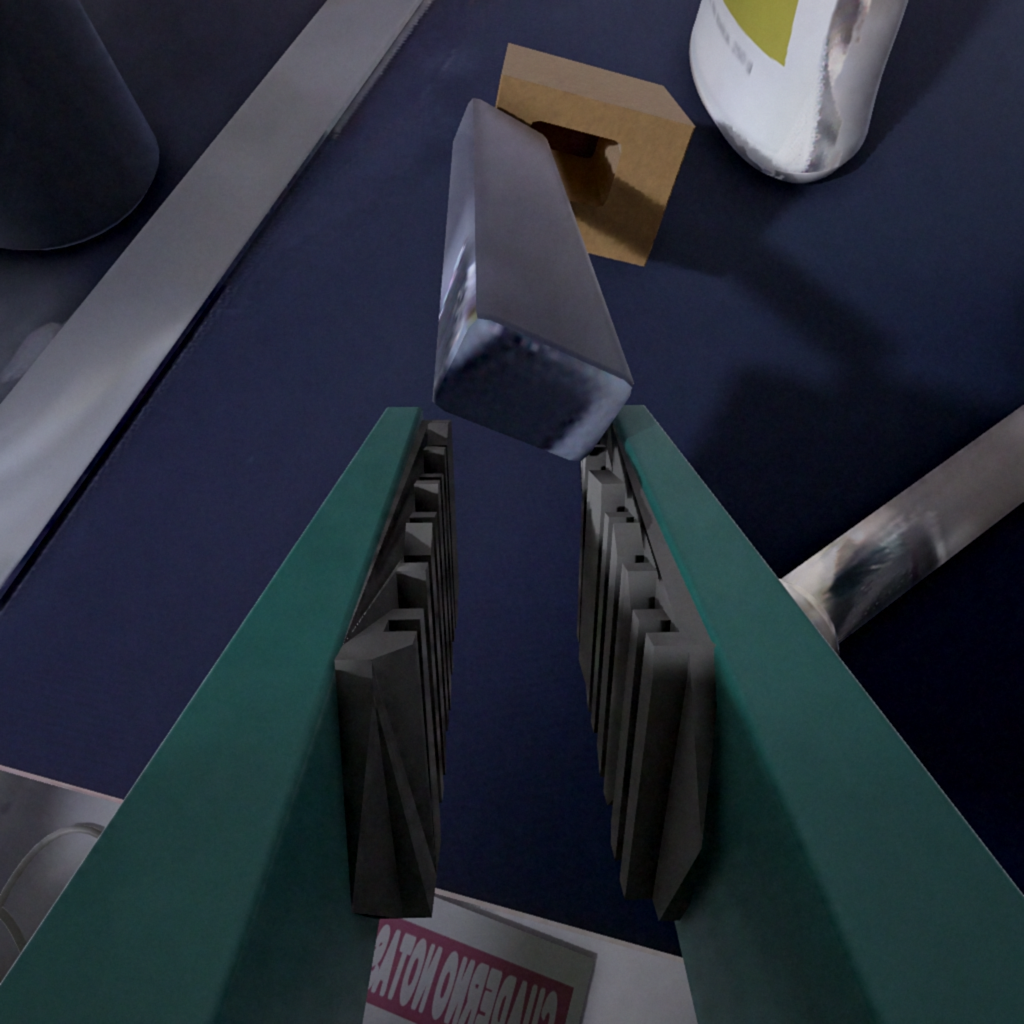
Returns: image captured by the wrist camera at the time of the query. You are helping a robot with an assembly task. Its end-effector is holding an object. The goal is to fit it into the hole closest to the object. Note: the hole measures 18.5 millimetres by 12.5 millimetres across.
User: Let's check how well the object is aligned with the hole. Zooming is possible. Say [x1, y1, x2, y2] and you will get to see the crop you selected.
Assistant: [300, 20, 690, 410]
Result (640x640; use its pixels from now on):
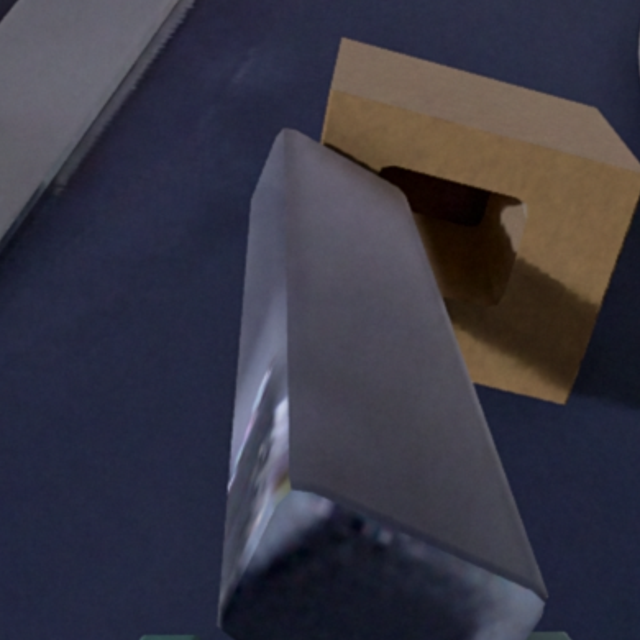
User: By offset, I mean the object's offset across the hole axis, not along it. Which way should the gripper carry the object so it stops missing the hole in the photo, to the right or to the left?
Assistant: It should carry it to the right.
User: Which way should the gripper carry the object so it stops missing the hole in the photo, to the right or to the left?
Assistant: It should carry it to the right.
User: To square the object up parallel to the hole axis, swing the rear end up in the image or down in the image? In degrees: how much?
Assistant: 0°
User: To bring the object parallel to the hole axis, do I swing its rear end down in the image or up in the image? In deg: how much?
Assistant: 0°
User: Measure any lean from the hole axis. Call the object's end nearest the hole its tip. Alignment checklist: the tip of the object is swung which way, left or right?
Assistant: left
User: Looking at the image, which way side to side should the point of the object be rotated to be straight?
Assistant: Right
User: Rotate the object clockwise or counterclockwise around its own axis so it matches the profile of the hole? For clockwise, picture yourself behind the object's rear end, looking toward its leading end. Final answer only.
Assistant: counterclockwise
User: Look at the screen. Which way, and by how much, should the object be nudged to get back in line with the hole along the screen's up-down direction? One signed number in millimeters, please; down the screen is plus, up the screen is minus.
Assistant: +4.7 mm
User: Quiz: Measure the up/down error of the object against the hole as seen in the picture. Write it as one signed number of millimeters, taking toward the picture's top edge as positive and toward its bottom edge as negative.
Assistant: +4.7 mm
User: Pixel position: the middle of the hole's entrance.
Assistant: (441, 238)
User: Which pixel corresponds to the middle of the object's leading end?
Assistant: (327, 201)
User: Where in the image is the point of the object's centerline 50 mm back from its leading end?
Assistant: (347, 351)
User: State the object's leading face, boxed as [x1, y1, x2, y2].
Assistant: [246, 120, 409, 276]
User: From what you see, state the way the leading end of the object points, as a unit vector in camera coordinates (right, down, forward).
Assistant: [-0.05, -0.65, 0.76]
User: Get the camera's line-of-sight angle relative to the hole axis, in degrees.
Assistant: 14°
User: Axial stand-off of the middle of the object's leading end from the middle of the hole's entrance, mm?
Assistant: Can't tell exactly from nearly end-on: roughly 0 to 10 mm. A side view would help.
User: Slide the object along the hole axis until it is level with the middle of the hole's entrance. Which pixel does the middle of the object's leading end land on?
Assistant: (328, 194)
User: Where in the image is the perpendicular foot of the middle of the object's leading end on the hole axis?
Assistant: (442, 247)
